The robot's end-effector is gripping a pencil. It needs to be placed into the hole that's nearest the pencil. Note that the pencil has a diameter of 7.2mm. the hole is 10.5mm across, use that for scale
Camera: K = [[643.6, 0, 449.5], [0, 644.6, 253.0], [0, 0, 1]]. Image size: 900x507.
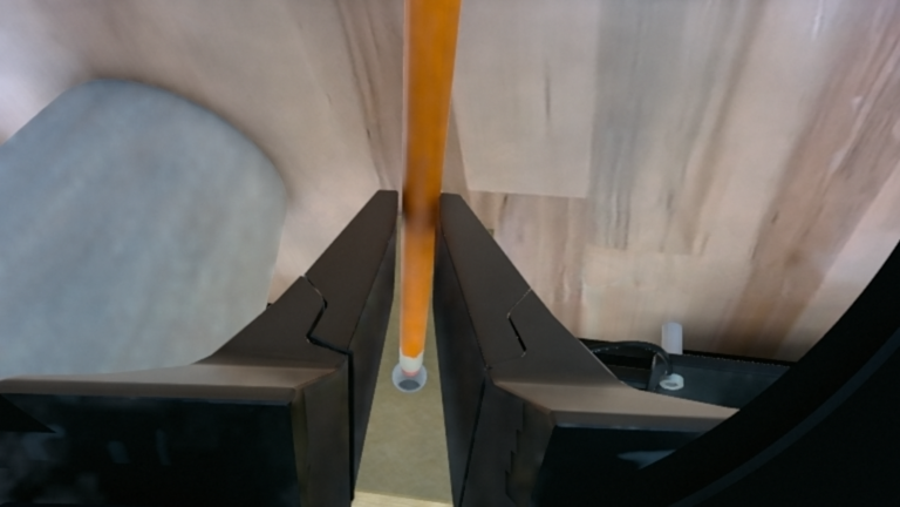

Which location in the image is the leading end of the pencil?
(410, 367)
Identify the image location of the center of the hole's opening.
(409, 375)
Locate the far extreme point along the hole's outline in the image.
(410, 361)
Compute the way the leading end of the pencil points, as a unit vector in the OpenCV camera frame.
[-0.07, 0.47, 0.88]
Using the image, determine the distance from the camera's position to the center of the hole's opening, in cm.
22.3 cm
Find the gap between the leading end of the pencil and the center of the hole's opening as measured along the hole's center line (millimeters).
11.4 mm
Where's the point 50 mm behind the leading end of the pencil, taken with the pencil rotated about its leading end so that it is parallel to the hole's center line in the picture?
(414, 291)
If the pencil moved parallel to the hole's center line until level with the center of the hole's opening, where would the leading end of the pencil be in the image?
(409, 380)
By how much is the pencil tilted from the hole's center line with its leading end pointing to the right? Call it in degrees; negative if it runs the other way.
0
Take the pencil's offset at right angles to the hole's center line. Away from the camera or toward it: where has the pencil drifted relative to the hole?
Toward it
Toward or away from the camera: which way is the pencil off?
Toward the camera
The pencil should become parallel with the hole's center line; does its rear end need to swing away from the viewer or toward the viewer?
Away
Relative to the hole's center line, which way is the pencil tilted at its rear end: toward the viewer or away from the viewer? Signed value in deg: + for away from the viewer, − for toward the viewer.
-4
